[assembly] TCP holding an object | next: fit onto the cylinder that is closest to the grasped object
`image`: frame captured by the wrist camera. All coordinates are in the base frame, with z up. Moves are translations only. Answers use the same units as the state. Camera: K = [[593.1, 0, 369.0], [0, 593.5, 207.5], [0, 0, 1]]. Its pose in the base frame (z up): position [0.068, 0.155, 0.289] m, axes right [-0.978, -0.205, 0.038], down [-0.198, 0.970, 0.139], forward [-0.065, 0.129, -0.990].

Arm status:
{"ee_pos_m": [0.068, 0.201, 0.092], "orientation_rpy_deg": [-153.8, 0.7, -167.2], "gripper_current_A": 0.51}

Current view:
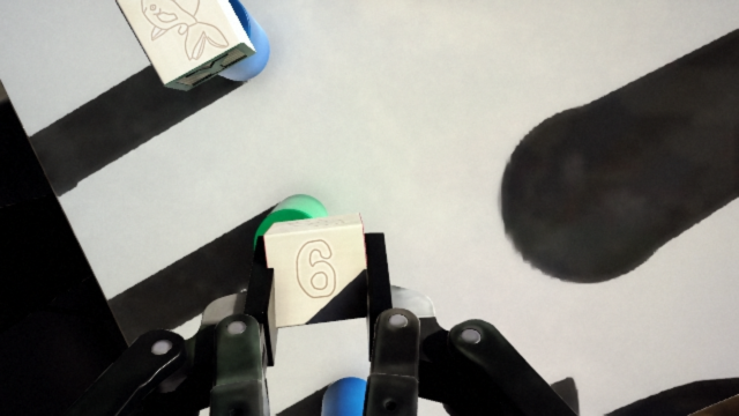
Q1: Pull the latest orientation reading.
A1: [-153.8, 0.7, -167.2]

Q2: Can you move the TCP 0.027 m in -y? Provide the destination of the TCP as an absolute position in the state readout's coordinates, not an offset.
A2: [0.068, 0.174, 0.092]

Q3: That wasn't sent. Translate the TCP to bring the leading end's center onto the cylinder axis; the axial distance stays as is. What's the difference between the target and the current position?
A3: [0.013, 0.003, 0.000]
